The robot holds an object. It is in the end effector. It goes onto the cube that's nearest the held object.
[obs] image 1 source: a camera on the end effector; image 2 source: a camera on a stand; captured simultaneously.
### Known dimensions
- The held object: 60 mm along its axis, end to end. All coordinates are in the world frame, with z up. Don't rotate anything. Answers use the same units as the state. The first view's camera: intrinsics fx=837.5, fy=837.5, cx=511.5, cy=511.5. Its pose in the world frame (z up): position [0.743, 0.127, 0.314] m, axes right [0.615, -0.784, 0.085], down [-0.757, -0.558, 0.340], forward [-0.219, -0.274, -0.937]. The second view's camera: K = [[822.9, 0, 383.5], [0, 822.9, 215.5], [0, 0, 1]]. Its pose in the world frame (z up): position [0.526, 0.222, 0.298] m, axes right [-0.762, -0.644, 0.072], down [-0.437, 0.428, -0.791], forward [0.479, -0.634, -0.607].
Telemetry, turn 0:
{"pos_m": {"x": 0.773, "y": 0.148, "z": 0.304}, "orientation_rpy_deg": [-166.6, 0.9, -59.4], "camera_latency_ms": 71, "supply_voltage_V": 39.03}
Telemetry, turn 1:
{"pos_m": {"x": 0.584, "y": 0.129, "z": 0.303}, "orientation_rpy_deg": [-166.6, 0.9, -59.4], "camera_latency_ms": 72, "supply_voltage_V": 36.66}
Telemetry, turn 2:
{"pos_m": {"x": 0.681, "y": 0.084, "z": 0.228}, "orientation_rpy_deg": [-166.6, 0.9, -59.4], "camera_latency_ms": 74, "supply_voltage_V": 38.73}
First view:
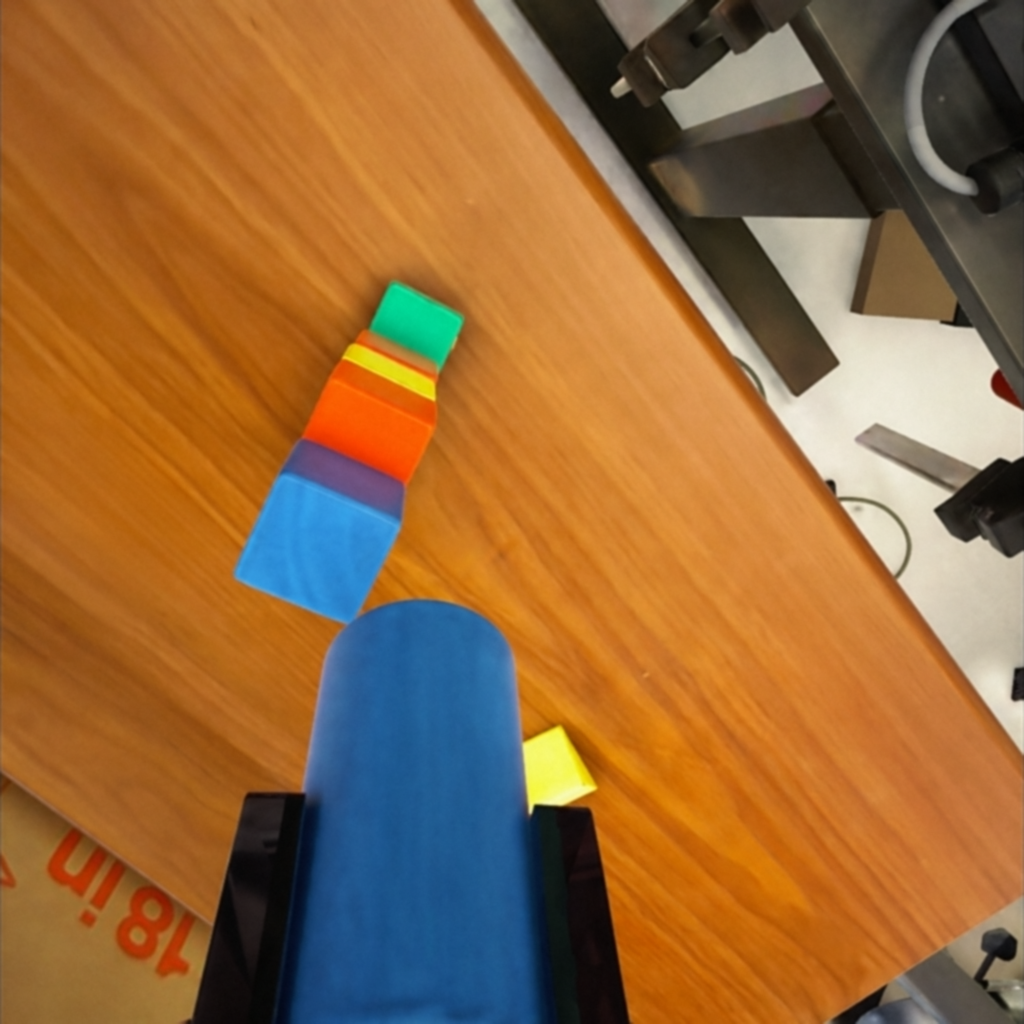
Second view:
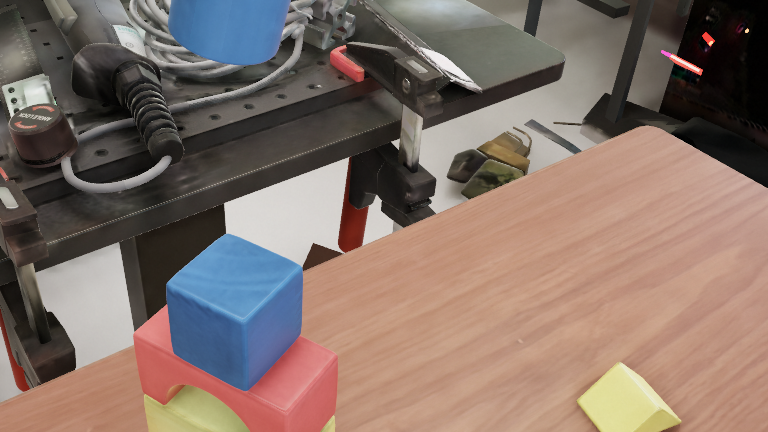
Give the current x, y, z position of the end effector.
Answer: {"x": 0.681, "y": 0.084, "z": 0.228}
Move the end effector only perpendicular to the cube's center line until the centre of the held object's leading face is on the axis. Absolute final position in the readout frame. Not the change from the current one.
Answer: {"x": 0.662, "y": 0.100, "z": 0.228}
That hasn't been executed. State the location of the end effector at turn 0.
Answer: {"x": 0.773, "y": 0.148, "z": 0.304}
